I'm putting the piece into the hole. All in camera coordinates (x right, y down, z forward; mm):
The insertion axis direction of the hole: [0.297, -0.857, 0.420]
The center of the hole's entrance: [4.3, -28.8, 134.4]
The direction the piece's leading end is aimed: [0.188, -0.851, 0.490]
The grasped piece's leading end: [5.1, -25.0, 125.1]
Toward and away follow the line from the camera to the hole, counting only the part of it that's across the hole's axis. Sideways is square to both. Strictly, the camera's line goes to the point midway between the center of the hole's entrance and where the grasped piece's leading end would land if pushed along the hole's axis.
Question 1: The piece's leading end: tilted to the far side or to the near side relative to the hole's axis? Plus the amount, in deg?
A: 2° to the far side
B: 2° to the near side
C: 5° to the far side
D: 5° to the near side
C
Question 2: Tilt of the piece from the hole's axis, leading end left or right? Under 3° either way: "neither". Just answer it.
Left
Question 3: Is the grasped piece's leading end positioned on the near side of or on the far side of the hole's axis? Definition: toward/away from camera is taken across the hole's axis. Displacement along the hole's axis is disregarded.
Near side
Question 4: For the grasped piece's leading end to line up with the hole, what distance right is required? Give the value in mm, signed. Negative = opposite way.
-2
